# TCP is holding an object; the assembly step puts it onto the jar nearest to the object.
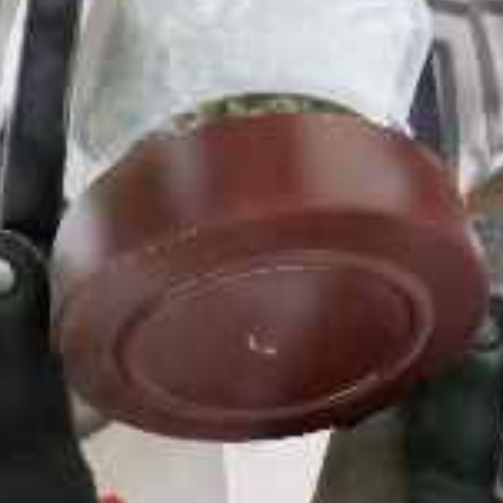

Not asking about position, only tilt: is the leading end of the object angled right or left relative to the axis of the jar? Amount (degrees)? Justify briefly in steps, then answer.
Leading end at [260, 252]
10 mm back along its center line: [272, 327]
If it were straight, that would be at [271, 318]
The difference has a component of 0.3 px right
At about 10.05 px/mm, that's 0.3 / 10.05 = 0.0 mm
Its tail end leans asin(0.0 / 10) = 0° that way
Answer: 0°
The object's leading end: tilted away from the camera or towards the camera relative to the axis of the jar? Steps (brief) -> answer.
Leading end at [260, 252]
10 mm back along its center line: [272, 327]
If it were straight, that would be at [271, 318]
The difference has a component of 9.9 px away from the camera
At about 6.39 px/mm, that's 9.9 / 6.39 = 1.5 mm
Its tail end leans asin(1.5 / 10) = 9° that way, so its leading end points towards the camera
Answer: Towards
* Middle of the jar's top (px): [256, 215]
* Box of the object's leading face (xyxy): [53, 110, 462, 358]
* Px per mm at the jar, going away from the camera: 6.5
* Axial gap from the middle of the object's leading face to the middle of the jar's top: 6.1 mm
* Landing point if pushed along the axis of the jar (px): [255, 215]
